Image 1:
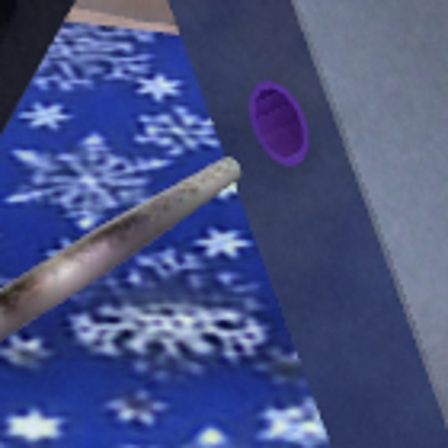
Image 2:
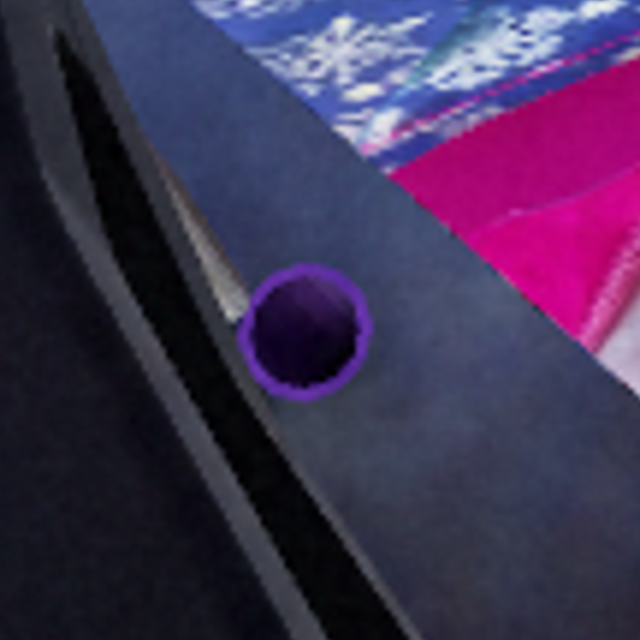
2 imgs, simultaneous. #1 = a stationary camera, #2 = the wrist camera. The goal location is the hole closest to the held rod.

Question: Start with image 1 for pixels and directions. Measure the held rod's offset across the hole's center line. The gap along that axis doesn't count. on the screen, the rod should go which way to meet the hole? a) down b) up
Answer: b

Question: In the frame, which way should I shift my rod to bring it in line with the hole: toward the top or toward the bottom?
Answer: top

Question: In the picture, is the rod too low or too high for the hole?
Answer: It's too low in the picture.

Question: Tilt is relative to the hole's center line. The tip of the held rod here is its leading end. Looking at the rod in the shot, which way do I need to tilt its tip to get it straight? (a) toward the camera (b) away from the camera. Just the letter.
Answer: b

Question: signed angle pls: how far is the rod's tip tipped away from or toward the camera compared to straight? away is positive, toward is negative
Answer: -5°

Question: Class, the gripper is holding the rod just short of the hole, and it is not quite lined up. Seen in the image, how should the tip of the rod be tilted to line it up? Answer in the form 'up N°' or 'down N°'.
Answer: down 8°

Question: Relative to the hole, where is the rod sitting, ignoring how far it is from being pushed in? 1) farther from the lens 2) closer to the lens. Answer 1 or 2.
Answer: 2

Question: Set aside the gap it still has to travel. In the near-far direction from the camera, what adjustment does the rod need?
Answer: Move it farther from the camera.
